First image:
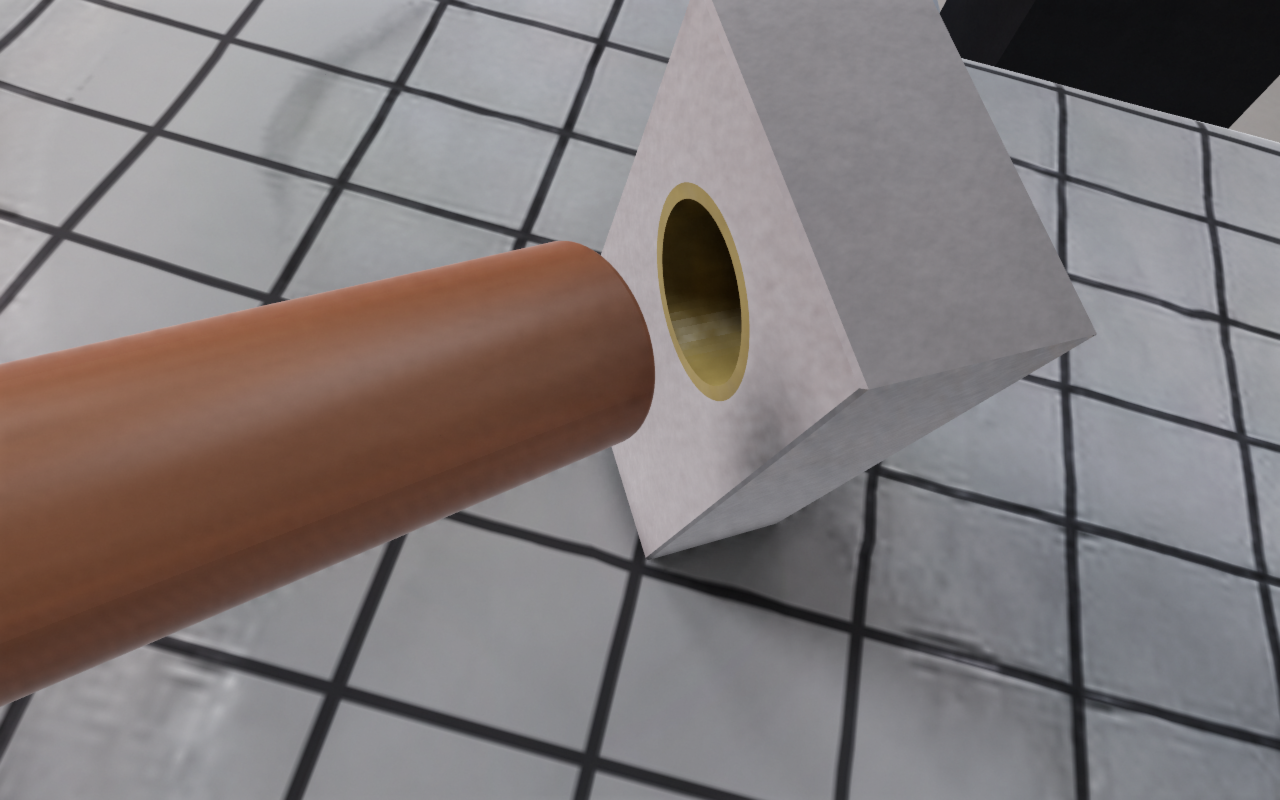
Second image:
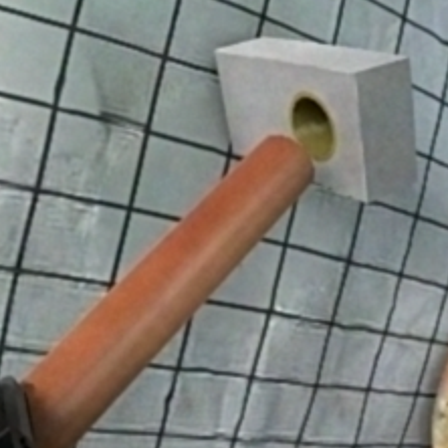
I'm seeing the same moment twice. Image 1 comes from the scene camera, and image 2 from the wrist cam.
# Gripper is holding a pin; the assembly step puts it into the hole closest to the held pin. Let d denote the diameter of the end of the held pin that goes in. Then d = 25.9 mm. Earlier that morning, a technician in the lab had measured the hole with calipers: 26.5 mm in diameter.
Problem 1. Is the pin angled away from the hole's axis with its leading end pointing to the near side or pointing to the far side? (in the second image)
Far side

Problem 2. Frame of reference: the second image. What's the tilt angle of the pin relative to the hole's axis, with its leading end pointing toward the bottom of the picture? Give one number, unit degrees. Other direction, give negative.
-19

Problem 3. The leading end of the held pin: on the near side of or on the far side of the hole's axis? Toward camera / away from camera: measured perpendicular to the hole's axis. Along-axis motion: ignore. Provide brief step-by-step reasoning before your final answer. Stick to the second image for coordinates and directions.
The second image: leading end at (288,160), hole at (311,127)
The first image: leading end at (588,343), hole at (698,294)
Let g be the gap along the axis, d the offset away from the second image's camera, and s the offset downward in the second image
s ≈ 9.5 mm
In the second image it looks 13.5 mm out along the axis: 0.82 g + 0.58 d - 0.01 s = 13.5
In the first image it looks 3.3 mm across the axis (down is positive): 0.72 d + 0.69 s = 3.3
Solving: g = 19.8 mm, d = -4.5 mm
Answer: Near side

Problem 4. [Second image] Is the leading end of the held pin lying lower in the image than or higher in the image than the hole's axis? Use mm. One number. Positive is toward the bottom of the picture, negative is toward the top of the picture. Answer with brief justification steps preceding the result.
Leading end at (288,160), hole at (311,127)
Gap along the axis ≈ 19.8 mm
Pushed straight in, it lands at (325,146)
Its miss has a component of 23.0 px toward the bottom of the picture
Scale that way ≈ 2.41 px/mm
Offset = 23.0 / 2.41 = 9.5 mm
Answer: 9.5
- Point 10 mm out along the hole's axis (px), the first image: (632,306)
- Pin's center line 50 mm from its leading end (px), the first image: (151,484)
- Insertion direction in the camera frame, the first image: [0.93, -0.21, 0.30]
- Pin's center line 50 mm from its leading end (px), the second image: (215,237)
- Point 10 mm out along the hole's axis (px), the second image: (293,133)
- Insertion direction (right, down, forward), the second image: [0.87, -0.40, 0.29]
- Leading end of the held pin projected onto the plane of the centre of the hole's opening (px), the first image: (731,314)
